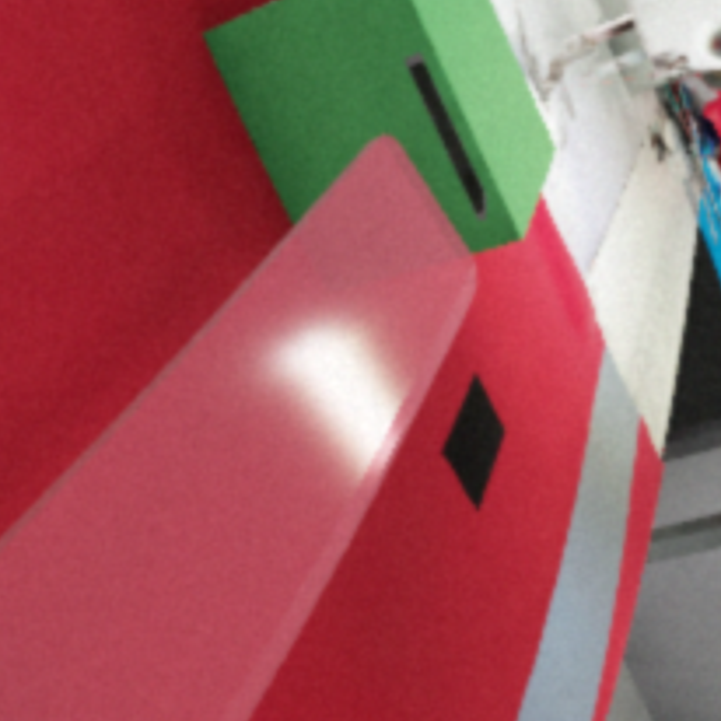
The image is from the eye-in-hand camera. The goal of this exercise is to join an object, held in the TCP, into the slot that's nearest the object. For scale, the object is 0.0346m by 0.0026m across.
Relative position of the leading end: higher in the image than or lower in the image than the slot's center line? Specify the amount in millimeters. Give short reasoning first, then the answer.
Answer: Leading end at [433, 208], slot at [450, 139]
Gap along the axis ≈ 28.5 mm
Pushed straight in, it lands at [469, 151]
Its miss has a component of 10.1 px down in the image
Scale that way ≈ 4.37 px/mm
Offset = 10.1 / 4.37 = 2.3 mm
Final answer: Lower, 2.3 mm
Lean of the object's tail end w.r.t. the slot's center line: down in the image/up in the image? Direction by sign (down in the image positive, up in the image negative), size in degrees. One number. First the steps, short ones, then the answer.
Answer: Leading end at [433, 208]
50 mm back along its center line: [321, 381]
If it were straight, that would be at [332, 362]
The difference has a component of 23.0 px down in the image
At about 5.83 px/mm, that's 23.0 / 5.83 = 3.9 mm
Its tail end leans asin(3.9 / 50) = 4° that way, so its leading end points up in the image
Final answer: 4
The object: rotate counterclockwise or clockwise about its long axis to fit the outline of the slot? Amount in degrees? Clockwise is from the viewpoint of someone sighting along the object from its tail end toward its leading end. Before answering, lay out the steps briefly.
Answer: Across its leading end, its midline runs from [387, 136] to [477, 275]
Matched to the slot, that would run from [395, 133] to [469, 277]
So it's rolled about 6° counterclockwise
Final answer: Clockwise, 6 degrees
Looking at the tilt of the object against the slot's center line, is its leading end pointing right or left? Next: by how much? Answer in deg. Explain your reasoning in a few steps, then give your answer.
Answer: Leading end at [433, 208]
50 mm back along its center line: [321, 381]
If it were straight, that would be at [332, 362]
The difference has a component of 13.0 px left
At about 7.21 px/mm, that's 13.0 / 7.21 = 1.8 mm
Its tail end leans asin(1.8 / 50) = 2° that way, so its leading end points right
Final answer: Right, 2 degrees
